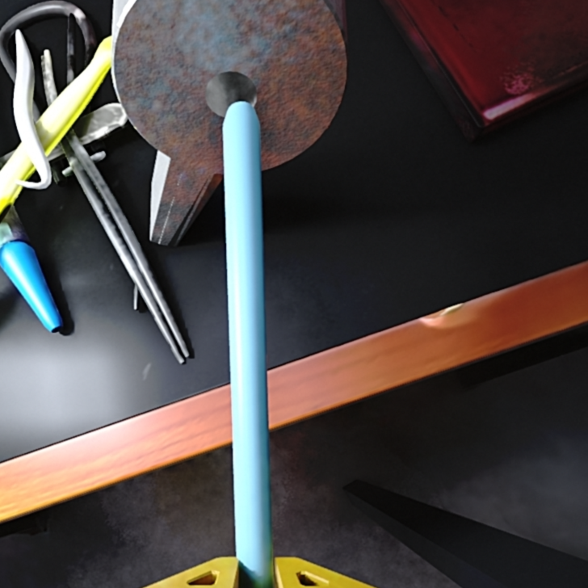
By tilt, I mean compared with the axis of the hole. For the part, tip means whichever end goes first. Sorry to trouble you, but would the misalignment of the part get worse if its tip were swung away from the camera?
No
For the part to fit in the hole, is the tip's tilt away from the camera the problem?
No
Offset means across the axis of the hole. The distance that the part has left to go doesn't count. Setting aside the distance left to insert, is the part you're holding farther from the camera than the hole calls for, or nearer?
Nearer
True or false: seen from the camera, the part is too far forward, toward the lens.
True
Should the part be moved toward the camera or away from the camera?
away from the camera
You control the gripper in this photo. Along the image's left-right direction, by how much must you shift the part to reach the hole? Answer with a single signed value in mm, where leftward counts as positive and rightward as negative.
+2.5 mm
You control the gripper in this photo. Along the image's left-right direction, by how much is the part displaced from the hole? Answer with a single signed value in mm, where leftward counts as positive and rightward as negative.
-2.5 mm
